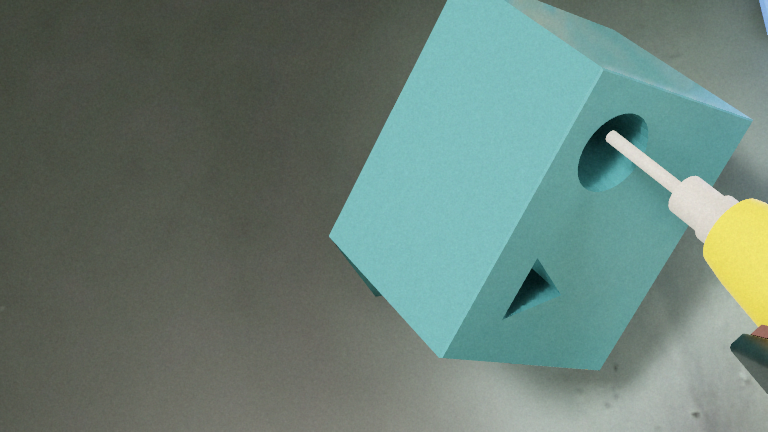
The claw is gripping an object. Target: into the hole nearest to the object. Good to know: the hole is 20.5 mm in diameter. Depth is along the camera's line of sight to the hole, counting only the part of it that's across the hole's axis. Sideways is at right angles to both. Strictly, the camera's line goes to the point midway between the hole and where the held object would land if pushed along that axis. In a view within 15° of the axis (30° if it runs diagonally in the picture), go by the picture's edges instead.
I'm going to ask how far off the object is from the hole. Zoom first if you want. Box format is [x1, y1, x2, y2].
[478, 10, 768, 300]
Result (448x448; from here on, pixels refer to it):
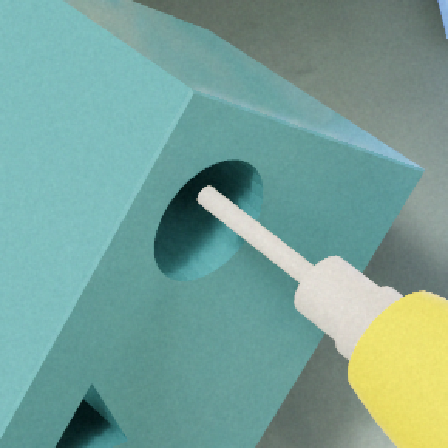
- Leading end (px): (205, 195)
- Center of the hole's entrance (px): (209, 221)
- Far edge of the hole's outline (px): (242, 245)
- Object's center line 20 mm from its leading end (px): (300, 269)
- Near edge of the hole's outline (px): (174, 195)
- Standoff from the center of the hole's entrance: 2.1 mm
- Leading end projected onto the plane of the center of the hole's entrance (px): (196, 188)
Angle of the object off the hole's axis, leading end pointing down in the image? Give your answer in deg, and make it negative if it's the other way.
-1.2
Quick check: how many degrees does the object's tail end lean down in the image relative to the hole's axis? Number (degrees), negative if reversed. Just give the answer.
1.2
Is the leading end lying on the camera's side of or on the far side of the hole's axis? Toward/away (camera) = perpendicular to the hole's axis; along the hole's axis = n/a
Camera's side
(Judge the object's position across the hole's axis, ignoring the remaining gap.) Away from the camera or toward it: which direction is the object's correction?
Away from the camera.
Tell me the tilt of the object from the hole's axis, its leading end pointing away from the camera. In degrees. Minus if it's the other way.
-2.5
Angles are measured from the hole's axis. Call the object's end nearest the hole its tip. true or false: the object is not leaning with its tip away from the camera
true
